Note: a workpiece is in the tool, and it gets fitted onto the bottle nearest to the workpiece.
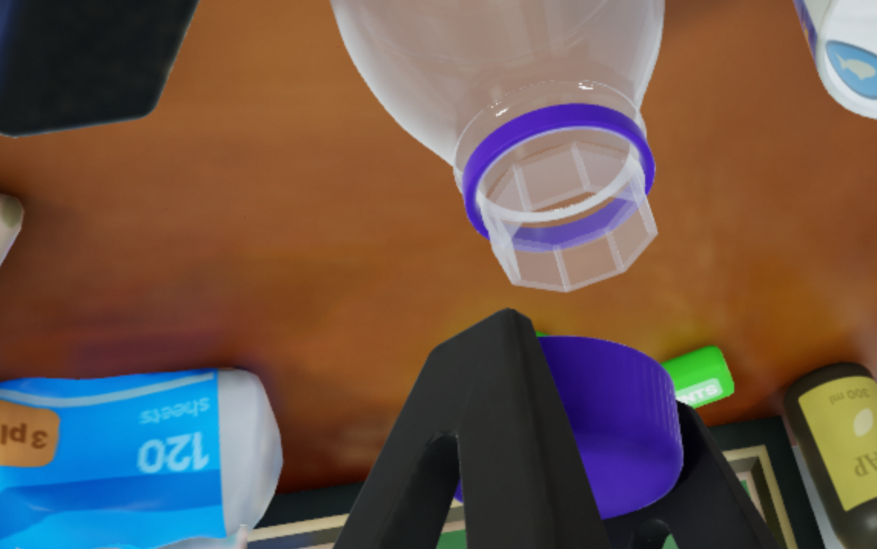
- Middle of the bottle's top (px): (577, 242)
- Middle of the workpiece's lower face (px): (558, 395)
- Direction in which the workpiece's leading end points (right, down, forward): [-0.02, -0.77, 0.64]
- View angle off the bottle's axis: 54 degrees
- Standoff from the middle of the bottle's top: 23 mm
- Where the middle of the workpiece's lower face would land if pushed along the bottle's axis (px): (524, 254)
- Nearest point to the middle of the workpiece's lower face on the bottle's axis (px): (617, 381)
